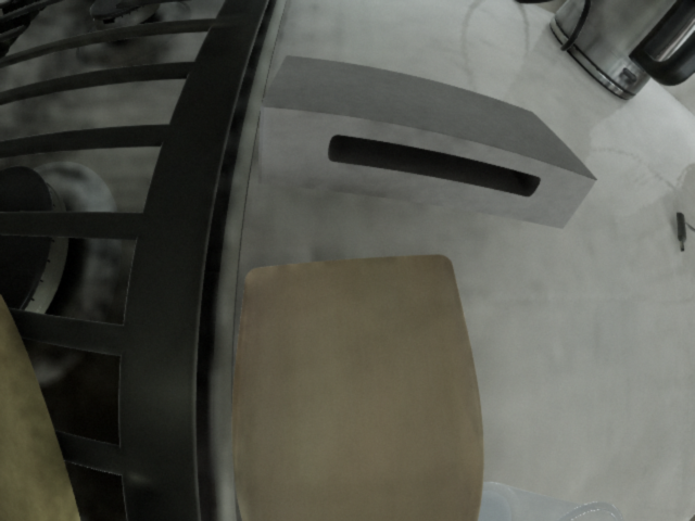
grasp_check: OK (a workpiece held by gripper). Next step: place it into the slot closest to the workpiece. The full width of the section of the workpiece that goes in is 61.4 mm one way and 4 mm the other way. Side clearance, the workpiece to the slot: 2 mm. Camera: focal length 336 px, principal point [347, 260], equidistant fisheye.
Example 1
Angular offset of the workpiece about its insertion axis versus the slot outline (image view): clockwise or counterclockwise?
counterclockwise
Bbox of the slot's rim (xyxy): [326, 133, 542, 197]
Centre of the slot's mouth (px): [446, 167]
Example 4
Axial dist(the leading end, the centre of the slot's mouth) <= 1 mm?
No
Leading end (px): [347, 259]
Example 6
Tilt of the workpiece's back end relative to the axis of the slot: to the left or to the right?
Left
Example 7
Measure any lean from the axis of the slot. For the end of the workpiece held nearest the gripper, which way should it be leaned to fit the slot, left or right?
right
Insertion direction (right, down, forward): [-0.04, -0.75, 0.66]
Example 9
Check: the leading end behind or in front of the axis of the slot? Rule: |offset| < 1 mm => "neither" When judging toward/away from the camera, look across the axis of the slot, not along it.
Behind
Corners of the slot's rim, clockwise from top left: [330, 133], [542, 178], [531, 197], [326, 160]
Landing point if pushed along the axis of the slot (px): [345, 230]
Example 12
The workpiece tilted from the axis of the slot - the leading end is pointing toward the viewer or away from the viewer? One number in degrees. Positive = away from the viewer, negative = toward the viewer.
-12
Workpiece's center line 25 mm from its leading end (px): [351, 345]
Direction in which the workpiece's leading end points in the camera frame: [-0.04, -0.87, 0.49]
